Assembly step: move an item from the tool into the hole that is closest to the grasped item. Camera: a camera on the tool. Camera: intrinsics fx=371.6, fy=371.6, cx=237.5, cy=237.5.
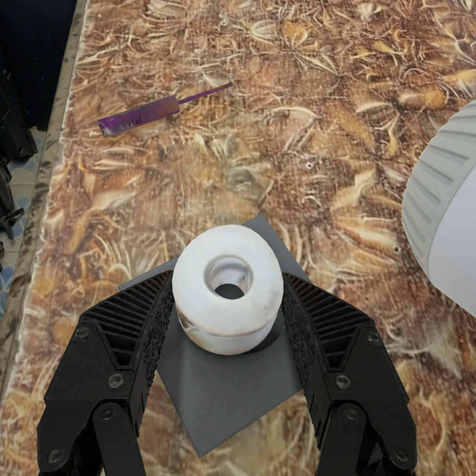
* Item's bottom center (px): (228, 300)
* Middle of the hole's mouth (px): (242, 300)
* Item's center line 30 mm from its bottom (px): (231, 276)
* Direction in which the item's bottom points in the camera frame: [-0.06, 0.50, 0.87]
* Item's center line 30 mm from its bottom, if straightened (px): (229, 278)
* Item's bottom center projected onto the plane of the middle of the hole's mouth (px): (228, 303)
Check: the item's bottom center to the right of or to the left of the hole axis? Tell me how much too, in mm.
Left, 7.1 mm
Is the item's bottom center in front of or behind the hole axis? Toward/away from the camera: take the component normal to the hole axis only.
In front
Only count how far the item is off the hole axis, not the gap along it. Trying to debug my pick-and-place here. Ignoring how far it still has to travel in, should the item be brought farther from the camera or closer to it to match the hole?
Farther
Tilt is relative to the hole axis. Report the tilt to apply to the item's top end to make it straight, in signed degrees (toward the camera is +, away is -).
+2°
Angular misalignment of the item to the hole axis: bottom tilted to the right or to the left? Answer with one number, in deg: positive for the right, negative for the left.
-1
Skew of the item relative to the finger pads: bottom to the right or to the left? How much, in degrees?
0°
